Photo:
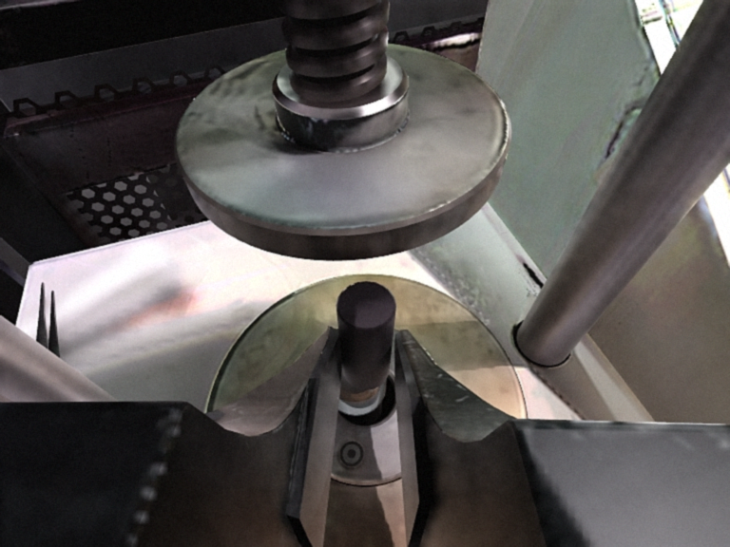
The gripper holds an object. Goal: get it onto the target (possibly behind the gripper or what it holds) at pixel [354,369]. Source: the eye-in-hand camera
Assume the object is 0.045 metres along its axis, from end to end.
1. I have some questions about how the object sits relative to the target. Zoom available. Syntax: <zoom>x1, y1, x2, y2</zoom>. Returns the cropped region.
<zoom>250, 280, 430, 460</zoom>
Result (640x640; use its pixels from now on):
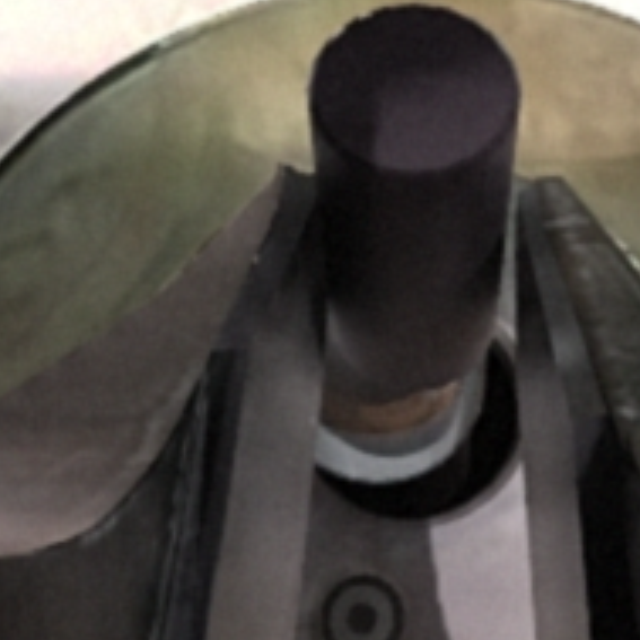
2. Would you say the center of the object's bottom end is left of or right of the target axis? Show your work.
Lower end at [413, 314], target at [373, 317]
Gap along the axis ≈ 0.6 mm
Pushed straight on, it lands at [413, 316]
Its miss has a component of 40.5 px right
Scale that way ≈ 9.28 px/mm
Offset = 40.5 / 9.28 = 4.4 mm
Answer: right
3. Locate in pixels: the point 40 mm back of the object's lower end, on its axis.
[414, 115]
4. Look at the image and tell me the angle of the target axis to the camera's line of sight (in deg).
24 degrees
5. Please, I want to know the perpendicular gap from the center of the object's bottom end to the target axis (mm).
4.4 mm
